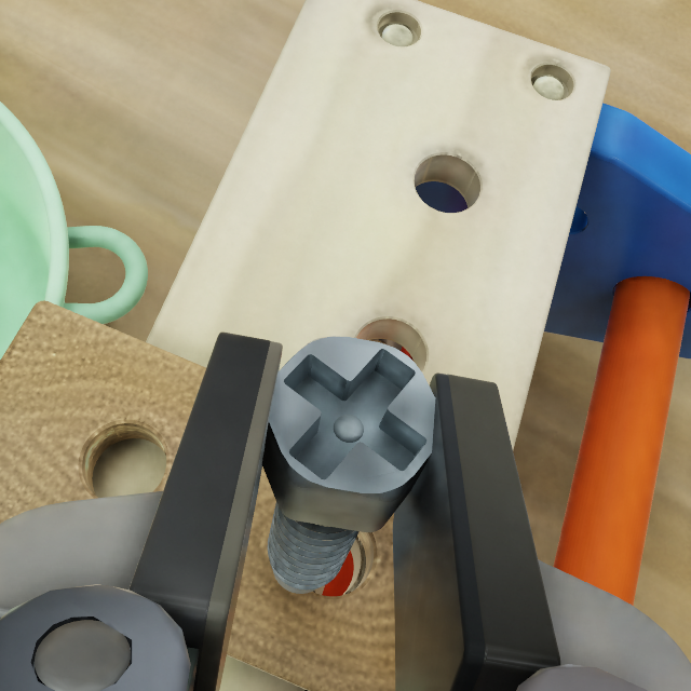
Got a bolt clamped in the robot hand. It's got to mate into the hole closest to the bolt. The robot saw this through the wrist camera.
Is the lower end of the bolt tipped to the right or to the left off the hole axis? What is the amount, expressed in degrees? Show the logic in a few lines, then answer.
Lower end at (300, 566)
50 mm back along its center line: (351, 420)
If it were straight, that would be at (331, 503)
The difference has a component of 20.5 px to the right
At about 10.17 px/mm, that's 20.5 / 10.17 = 2.0 mm
Its top leans asin(2.0 / 50) = 2° that way, so its lower end points to the left
=> 2° left

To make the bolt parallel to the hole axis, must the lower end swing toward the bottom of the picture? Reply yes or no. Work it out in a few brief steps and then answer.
Lower end at (300, 566)
50 mm back along its center line: (351, 420)
If it were straight, that would be at (331, 503)
The difference has a component of 85.6 px toward the top of the picture
At about 10.03 px/mm, that's 85.6 / 10.03 = 8.5 mm
Its top leans asin(8.5 / 50) = 10° that way, so its lower end points toward the bottom of the picture
=> no

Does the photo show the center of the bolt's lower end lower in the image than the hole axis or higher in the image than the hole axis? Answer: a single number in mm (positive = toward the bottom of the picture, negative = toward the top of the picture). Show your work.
Lower end at (300, 566), hole at (332, 552)
Gap along the axis ≈ 4.6 mm
Pushed straight in, it lands at (298, 570)
Its miss has a component of 18.4 px toward the bottom of the picture
Scale that way ≈ 6.53 px/mm
Offset = 18.4 / 6.53 = 2.8 mm
=> 2.8

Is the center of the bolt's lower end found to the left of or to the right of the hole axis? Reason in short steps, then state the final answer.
Lower end at (300, 566), hole at (332, 552)
Gap along the axis ≈ 4.6 mm
Pushed straight in, it lands at (298, 570)
Its miss has a component of 34.3 px to the left
Scale that way ≈ 6.35 px/mm
Offset = 34.3 / 6.35 = 5.4 mm
=> left
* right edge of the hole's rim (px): (374, 553)
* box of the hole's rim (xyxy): [291, 510, 374, 595]
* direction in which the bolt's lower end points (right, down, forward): [-0.15, 0.52, 0.84]
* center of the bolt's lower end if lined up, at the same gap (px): (335, 548)
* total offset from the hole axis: 6.1 mm
